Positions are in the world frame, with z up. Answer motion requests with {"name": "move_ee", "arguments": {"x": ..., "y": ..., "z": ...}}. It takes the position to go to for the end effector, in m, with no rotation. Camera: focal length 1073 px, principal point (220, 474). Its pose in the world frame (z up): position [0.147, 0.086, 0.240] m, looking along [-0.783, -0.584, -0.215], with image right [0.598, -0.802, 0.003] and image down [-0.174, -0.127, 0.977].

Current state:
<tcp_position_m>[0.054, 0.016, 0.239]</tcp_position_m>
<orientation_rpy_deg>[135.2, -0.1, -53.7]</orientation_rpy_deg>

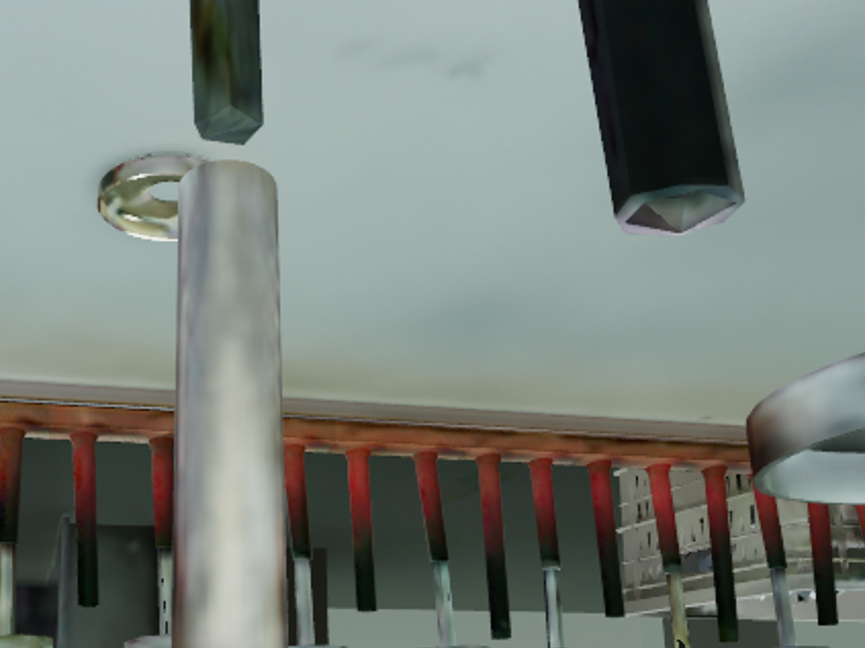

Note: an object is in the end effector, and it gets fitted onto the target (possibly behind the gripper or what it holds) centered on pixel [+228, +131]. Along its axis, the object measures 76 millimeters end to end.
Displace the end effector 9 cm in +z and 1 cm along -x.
{"name": "move_ee", "arguments": {"x": 0.044, "y": 0.016, "z": 0.329}}
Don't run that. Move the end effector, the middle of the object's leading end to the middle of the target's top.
{"name": "move_ee", "arguments": {"x": 0.052, "y": 0.015, "z": 0.230}}
